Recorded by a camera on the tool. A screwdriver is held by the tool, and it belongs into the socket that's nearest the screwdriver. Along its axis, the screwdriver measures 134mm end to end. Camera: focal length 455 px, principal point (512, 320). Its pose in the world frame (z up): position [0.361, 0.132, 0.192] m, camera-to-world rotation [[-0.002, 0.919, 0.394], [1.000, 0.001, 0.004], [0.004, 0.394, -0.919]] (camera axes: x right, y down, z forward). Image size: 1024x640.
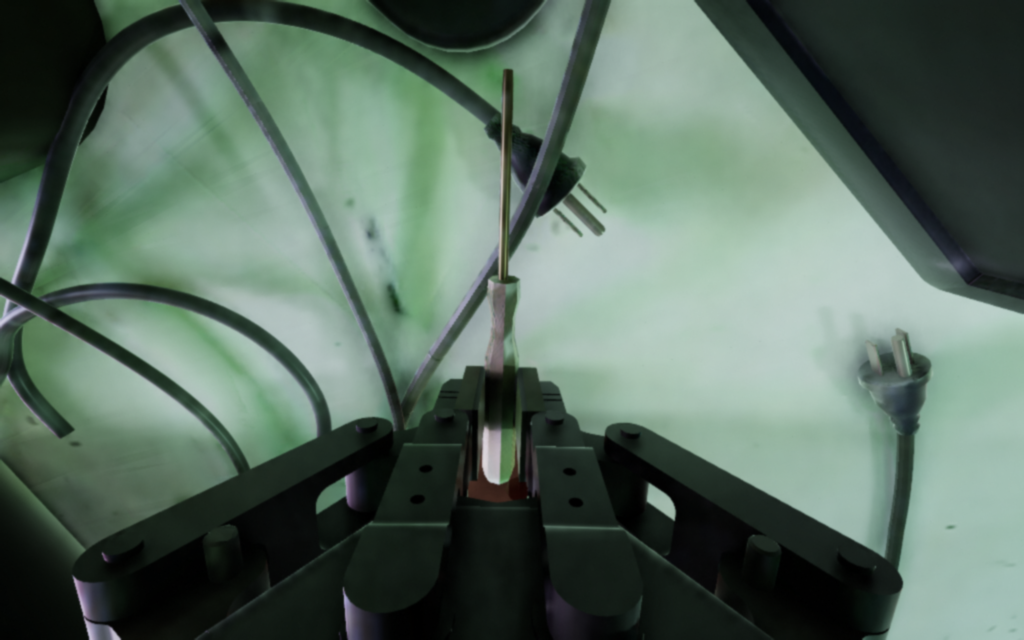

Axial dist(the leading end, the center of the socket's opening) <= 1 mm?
no
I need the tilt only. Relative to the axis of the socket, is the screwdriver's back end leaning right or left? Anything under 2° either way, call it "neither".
neither
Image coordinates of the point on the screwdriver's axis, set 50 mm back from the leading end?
(500, 353)
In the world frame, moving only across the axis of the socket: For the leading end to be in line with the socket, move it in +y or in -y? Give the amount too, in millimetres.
+y, 9 mm
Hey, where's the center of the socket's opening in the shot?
(521, 488)
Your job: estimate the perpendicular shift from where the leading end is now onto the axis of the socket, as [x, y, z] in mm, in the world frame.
[0.0, 9.0, -4.3]
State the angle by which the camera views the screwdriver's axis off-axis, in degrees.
50°
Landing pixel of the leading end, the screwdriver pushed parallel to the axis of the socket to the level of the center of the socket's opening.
(498, 497)
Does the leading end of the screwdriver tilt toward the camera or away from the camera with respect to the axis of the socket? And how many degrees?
toward, 2°
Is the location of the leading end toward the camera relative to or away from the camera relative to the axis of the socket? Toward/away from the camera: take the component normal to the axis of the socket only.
toward
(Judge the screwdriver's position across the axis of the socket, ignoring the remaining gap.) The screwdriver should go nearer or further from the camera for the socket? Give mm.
Further, 4 mm.
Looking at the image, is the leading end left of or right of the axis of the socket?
left
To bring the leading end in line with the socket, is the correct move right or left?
right
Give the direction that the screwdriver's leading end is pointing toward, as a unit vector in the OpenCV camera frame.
[-0.03, 0.93, 0.36]
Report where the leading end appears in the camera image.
(498, 474)
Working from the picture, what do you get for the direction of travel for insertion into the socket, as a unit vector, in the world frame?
[1.00, 0.00, 0.00]
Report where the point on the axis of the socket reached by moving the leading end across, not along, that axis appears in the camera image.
(522, 466)
